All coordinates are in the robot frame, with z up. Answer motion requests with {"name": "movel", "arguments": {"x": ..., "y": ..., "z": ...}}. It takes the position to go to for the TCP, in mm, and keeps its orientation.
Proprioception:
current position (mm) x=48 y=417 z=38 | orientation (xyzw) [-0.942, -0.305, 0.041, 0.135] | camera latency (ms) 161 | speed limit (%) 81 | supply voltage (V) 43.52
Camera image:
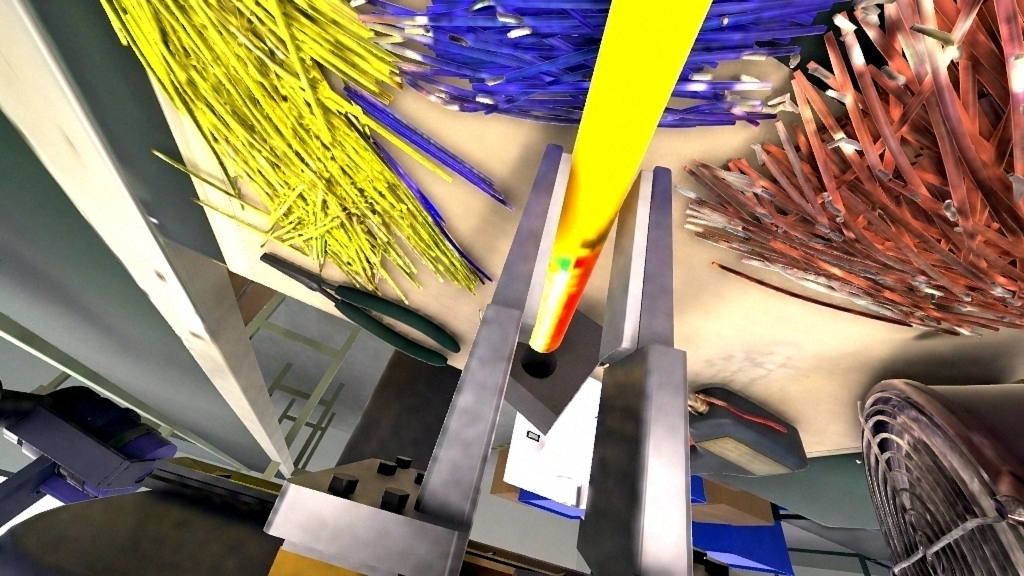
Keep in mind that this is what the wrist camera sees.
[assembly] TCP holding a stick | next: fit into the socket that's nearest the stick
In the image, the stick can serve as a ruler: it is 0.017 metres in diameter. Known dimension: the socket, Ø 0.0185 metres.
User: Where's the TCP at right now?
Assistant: x=48 y=417 z=38
